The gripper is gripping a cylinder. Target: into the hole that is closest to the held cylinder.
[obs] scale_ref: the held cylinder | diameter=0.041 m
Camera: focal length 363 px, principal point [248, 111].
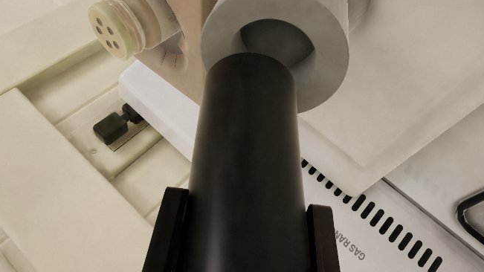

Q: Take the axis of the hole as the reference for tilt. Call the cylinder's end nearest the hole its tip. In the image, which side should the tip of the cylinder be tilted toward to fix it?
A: Right
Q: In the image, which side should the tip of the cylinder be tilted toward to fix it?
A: Right
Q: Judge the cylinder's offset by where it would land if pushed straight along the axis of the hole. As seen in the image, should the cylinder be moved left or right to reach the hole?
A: Right
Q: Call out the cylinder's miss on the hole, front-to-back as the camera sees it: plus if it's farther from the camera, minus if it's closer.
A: +6.1 mm
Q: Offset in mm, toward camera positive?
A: -6.1 mm
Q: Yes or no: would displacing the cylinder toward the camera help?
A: Yes
